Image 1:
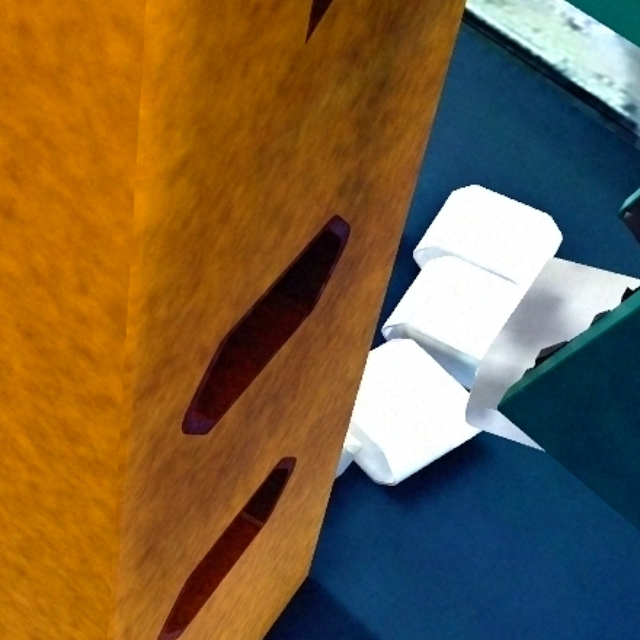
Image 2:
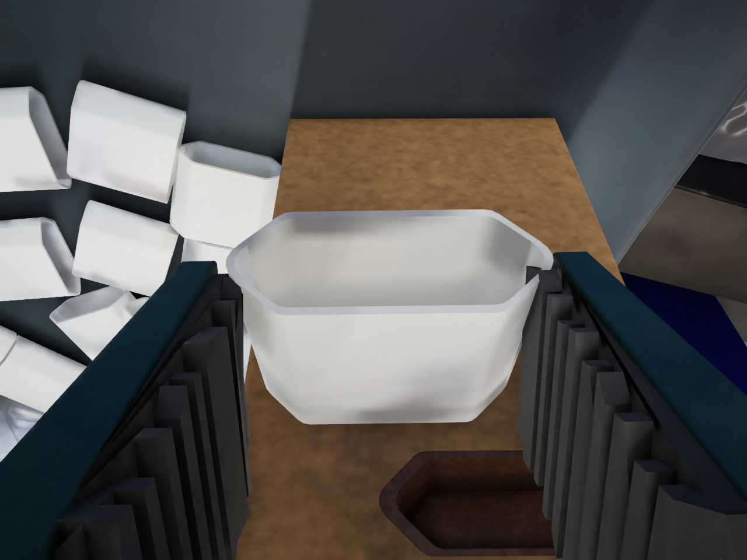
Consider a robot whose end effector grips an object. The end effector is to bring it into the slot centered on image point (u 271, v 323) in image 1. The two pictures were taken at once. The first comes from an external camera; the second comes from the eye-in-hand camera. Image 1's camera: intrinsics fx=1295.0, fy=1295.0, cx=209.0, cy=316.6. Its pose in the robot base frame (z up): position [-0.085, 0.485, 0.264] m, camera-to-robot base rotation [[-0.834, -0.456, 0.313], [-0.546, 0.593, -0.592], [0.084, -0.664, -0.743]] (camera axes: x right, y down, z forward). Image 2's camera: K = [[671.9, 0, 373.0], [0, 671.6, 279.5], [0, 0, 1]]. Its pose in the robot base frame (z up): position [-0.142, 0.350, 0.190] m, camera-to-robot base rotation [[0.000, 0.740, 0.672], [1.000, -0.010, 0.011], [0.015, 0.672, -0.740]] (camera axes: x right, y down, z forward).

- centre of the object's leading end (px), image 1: (514, 339)
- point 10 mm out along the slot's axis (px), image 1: (333, 356)
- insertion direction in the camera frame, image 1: [-0.83, -0.46, 0.31]
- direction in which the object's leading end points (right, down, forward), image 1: [-0.83, -0.27, 0.48]
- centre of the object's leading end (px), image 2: (386, 381)
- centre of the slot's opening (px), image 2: (509, 499)
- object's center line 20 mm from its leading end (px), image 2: (388, 312)
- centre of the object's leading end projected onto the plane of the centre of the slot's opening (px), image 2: (384, 484)
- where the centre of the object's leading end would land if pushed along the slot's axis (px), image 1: (343, 252)
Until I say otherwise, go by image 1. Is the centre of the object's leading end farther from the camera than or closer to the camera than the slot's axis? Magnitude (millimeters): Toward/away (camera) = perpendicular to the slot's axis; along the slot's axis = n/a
16.8 mm farther
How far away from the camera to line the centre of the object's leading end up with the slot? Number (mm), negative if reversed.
-16.8
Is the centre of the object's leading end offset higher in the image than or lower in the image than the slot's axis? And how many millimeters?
13.9 mm higher
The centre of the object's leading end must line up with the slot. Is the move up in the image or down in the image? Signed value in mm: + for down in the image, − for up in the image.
13.9
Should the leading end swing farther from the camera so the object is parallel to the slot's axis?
no
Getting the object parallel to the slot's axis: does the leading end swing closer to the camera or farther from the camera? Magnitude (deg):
10 degrees closer
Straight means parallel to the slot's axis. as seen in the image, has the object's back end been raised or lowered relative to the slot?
it's been raised.
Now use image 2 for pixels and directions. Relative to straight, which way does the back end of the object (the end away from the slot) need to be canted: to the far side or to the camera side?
Far side
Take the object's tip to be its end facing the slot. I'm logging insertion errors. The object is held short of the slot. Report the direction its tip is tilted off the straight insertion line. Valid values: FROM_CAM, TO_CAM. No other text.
FROM_CAM
